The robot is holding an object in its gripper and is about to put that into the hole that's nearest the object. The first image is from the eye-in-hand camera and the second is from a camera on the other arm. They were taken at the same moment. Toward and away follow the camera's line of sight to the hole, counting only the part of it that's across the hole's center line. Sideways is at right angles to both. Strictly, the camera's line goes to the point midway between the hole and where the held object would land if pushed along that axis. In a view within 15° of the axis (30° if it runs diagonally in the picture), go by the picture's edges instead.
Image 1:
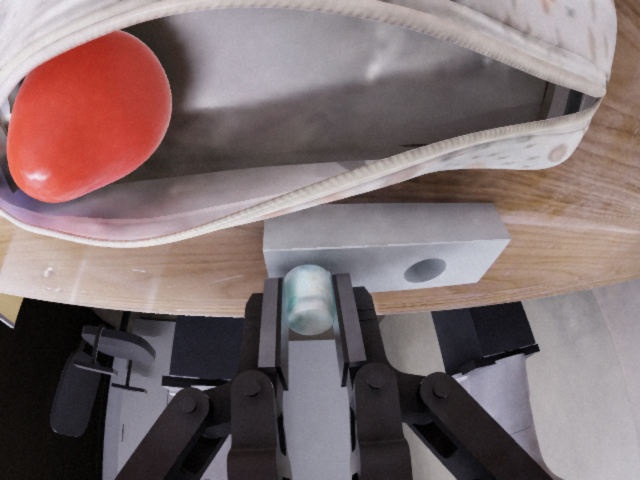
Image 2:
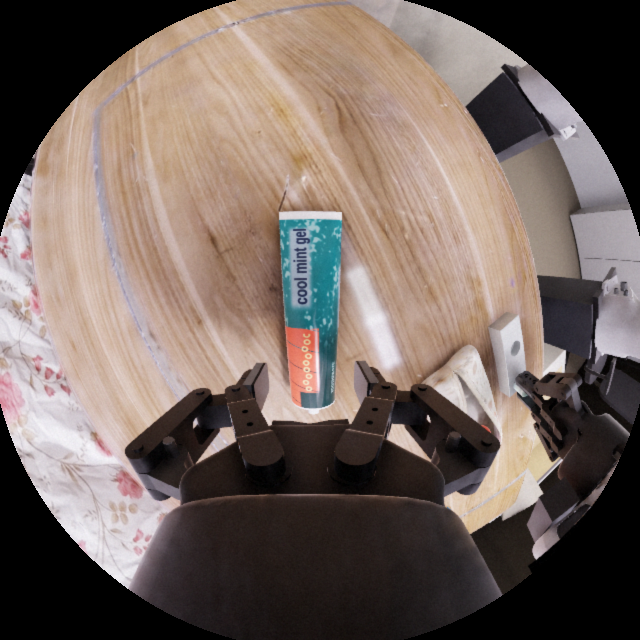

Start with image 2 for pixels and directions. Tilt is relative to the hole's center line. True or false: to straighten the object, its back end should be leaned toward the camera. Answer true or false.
false
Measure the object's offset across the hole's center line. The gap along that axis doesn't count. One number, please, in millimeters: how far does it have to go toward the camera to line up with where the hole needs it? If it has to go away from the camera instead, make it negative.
-2.8 mm
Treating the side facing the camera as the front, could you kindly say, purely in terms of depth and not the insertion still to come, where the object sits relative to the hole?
In front of it
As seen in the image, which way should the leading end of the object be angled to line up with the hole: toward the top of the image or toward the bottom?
bottom
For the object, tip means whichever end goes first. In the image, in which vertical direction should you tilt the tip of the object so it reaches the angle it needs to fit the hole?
Down
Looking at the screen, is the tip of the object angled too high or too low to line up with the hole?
Too high
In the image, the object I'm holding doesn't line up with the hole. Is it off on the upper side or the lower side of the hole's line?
lower
